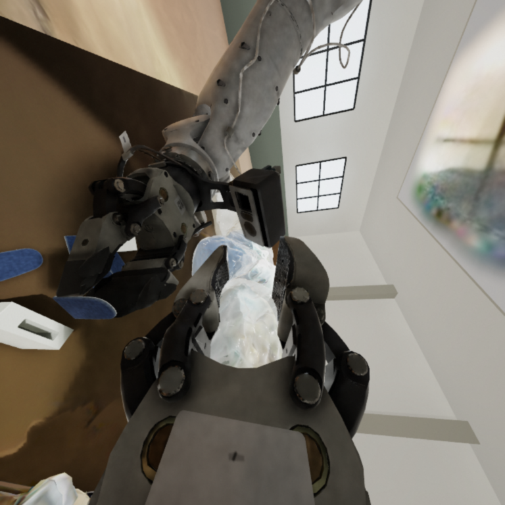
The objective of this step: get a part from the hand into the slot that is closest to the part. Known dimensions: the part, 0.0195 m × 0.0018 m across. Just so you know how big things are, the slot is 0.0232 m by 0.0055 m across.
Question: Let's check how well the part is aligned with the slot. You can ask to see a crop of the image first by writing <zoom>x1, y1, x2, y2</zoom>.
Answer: <zoom>0, 200, 200, 400</zoom>
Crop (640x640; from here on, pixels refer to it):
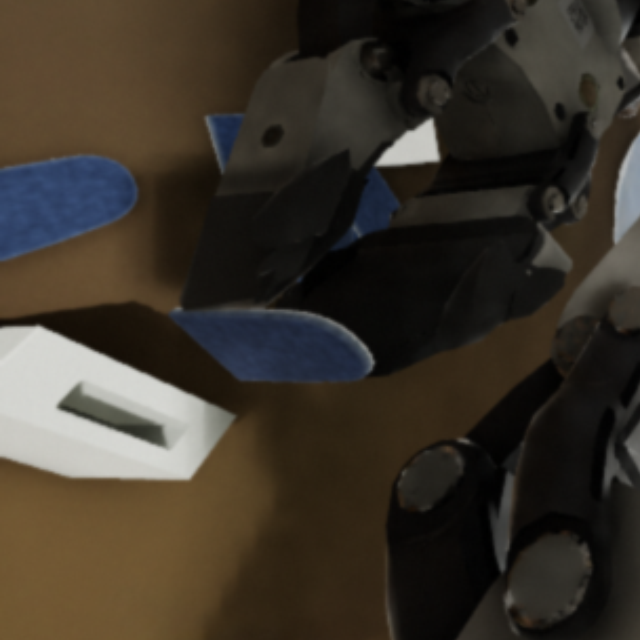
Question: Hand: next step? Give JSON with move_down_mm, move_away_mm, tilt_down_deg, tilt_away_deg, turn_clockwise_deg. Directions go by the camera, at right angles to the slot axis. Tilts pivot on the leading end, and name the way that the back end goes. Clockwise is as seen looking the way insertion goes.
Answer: {"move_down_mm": 13.3, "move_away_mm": 7.4, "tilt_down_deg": -2, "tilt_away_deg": 1, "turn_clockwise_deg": -12}
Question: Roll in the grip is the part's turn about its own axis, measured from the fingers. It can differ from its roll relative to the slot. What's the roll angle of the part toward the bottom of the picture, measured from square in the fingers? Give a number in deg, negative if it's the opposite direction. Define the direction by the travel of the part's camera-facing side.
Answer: -12
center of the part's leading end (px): [208, 345]
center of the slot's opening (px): [128, 416]
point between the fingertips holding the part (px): [281, 348]
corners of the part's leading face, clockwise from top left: [165, 314], [175, 306], [247, 373], [238, 381]
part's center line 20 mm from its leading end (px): [288, 346]
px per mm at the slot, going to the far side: 6.2
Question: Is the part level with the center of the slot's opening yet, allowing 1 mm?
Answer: no
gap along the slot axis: 26.7 mm
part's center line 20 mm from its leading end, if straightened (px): [292, 342]
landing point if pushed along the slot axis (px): [105, 348]
